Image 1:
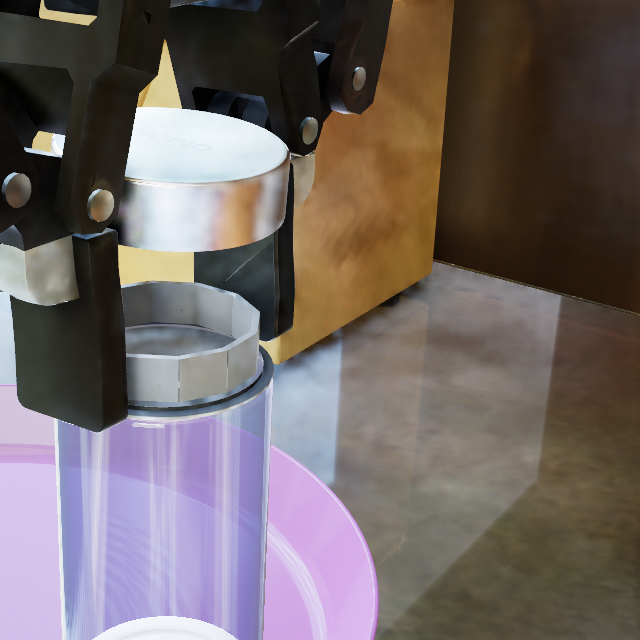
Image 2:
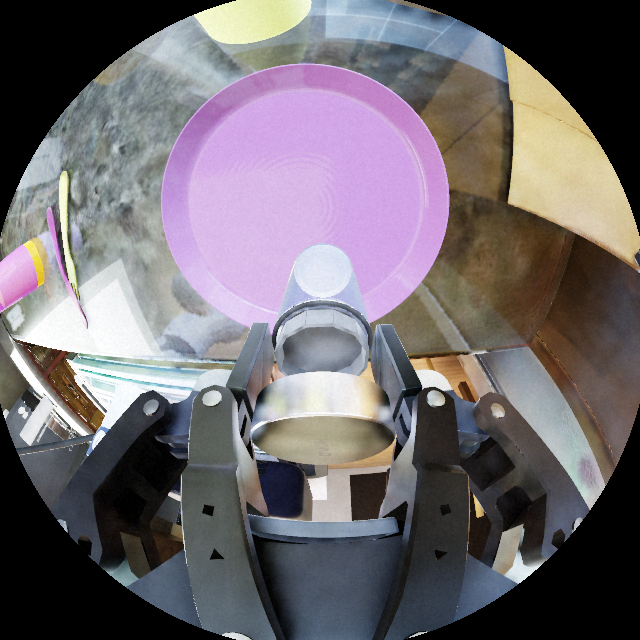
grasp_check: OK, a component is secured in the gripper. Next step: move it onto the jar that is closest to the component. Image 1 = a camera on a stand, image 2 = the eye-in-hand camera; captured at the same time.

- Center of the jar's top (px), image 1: (164, 317)
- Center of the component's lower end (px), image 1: (169, 206)
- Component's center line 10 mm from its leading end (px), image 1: (171, 155)
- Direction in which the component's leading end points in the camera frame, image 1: [-0.10, 0.90, 0.43]
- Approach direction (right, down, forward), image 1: [-0.05, 0.91, 0.41]
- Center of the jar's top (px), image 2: (322, 361)
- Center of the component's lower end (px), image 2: (322, 411)
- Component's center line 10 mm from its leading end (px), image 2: (322, 439)
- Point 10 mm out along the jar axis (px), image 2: (321, 381)
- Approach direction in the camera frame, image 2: [0.01, -0.58, 0.82]
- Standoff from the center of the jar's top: 22.7 mm
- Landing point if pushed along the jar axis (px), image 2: (323, 362)
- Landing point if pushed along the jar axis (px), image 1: (168, 317)
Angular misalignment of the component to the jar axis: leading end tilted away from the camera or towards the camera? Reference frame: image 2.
Towards
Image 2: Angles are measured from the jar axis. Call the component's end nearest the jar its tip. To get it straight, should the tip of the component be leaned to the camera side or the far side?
Lean it 3.1° to the far side.
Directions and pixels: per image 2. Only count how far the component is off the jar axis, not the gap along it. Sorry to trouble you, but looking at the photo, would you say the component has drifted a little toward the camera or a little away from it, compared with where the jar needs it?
away
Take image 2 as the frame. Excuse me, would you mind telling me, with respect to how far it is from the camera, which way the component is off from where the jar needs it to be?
Too far from the camera
